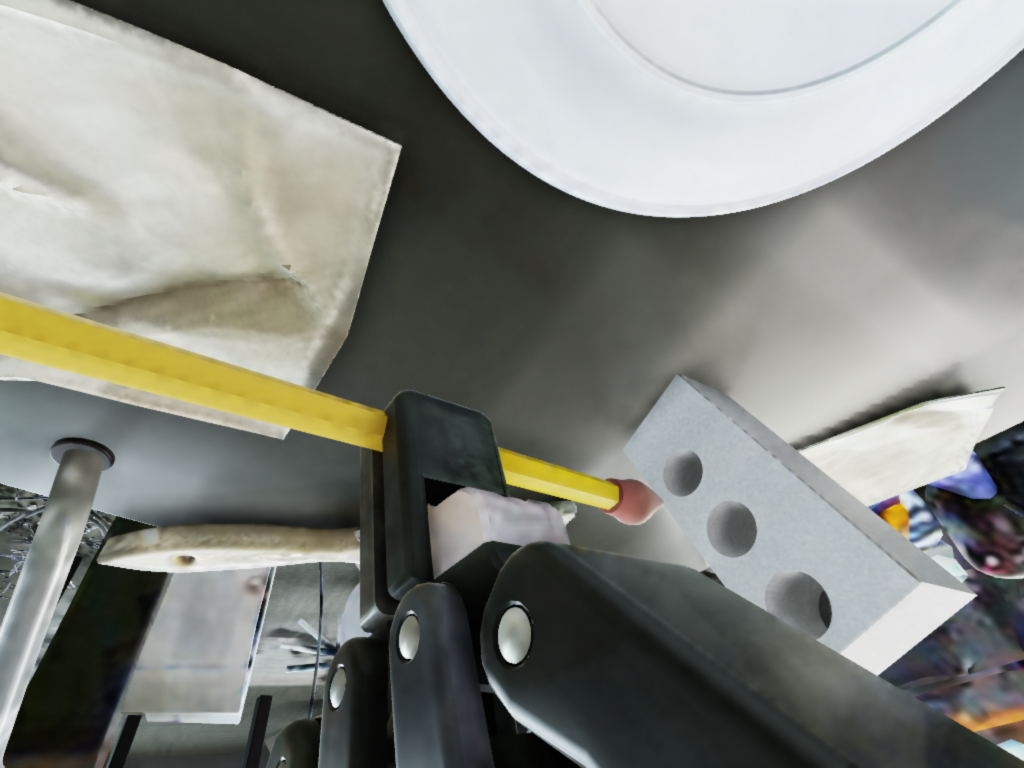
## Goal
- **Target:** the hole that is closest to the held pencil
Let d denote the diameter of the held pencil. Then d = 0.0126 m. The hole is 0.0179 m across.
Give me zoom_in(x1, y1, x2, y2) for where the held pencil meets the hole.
zoom_in(530, 380, 850, 700)
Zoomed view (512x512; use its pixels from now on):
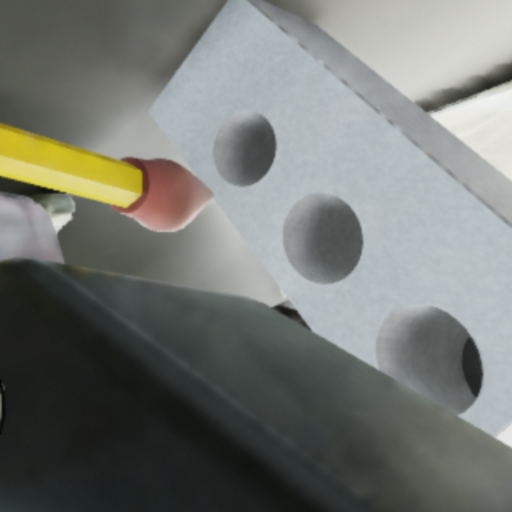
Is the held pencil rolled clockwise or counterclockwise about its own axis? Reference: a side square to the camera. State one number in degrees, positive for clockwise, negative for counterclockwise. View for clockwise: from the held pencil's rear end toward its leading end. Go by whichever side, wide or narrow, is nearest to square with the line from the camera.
33
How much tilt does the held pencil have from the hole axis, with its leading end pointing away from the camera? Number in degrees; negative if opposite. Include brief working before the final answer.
Leading end at (199,205)
30 mm back along its center line: (92,175)
If it were straight, that would be at (73,173)
The difference has a component of 17.4 px closer to the camera
At about 3.85 px/mm, that's 17.4 / 3.85 = 4.5 mm
Its rear end leans asin(4.5 / 30) = 9° that way, so its leading end points farther from the camera
=> 9
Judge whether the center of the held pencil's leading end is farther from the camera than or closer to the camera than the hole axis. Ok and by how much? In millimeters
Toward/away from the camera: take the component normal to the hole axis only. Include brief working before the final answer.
Leading end at (199,205), hole at (320,237)
Gap along the axis ≈ 32.8 mm
Pushed straight in, it lands at (311,233)
Its miss has a component of 9.4 px farther from the camera
Scale that way ≈ 4.51 px/mm
Offset = 9.4 / 4.51 = 2.1 mm
=> farther, 2.1 mm
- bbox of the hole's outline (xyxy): [282, 193, 362, 284]
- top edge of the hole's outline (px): (327,193)
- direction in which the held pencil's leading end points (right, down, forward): [0.76, 0.32, 0.57]
